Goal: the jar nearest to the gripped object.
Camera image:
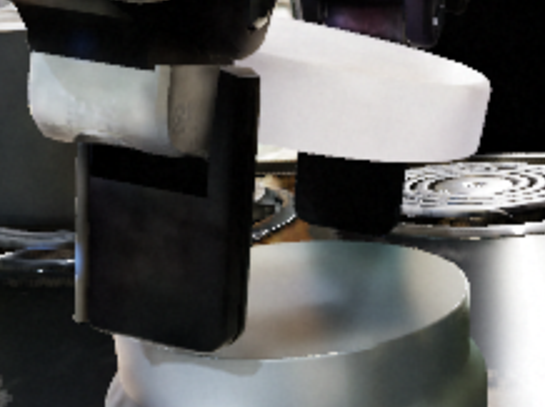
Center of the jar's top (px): (295, 287)
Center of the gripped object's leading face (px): (281, 105)
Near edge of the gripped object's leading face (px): (282, 149)
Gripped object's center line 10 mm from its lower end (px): (291, 43)
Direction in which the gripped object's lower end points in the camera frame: [-0.21, 0.93, 0.31]
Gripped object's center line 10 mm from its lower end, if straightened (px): (275, 42)
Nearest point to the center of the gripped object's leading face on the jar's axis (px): (279, 111)
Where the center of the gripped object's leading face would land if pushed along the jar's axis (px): (296, 274)

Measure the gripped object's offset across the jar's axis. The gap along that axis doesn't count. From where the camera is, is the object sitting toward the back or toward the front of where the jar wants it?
back

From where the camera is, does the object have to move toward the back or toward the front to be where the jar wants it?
front

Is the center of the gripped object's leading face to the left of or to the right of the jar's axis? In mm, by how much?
0 mm

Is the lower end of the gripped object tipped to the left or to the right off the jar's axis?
Left
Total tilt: 14°
